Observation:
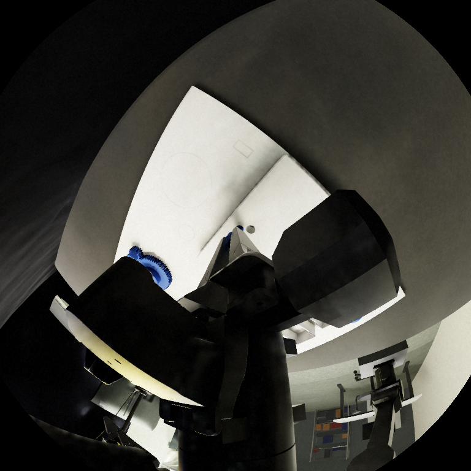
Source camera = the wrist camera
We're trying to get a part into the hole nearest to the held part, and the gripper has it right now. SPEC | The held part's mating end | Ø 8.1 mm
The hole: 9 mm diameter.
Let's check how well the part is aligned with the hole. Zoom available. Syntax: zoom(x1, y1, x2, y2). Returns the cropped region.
zoom(200, 170, 300, 270)
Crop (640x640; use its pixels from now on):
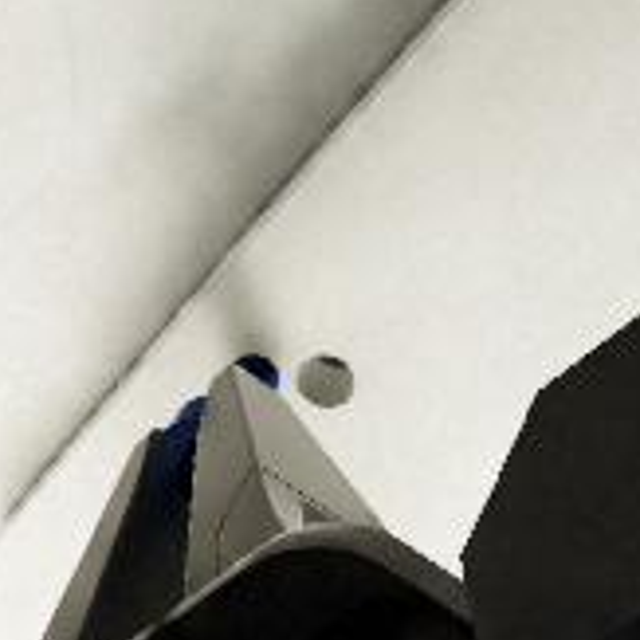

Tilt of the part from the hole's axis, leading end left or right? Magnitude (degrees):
Hard to tell from this view: somewhere between 1° left and 36° right. A closer look or another angle would help.

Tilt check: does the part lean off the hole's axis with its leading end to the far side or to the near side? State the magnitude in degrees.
Can't tell exactly from this view: somewhere between 5° to the near side and 32° to the far side. I'd look again from closer, or from another side.

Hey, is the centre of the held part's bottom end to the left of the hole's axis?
yes

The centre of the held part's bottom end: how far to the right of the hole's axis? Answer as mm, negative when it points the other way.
-10
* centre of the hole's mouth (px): (325,381)
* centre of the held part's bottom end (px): (254,377)
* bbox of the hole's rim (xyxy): [296, 355, 354, 407]
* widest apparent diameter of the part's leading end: 53 px
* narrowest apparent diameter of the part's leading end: 47 px
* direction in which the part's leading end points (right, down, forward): [0.27, -0.42, 0.87]
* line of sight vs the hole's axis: 28°
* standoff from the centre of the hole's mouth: 2 mm
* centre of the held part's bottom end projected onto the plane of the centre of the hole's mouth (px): (257,371)
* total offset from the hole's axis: 11 mm
